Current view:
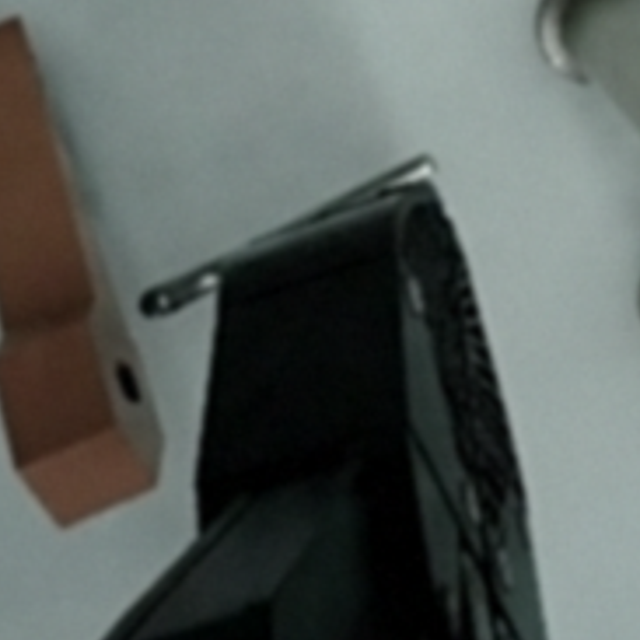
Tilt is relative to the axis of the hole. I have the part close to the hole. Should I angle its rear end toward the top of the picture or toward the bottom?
Bottom

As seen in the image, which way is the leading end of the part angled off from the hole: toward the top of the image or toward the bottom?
bottom

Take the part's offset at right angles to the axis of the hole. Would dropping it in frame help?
Yes

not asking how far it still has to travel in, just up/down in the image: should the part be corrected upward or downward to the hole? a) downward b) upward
a

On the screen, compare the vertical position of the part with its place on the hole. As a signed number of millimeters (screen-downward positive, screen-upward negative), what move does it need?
+9.2 mm
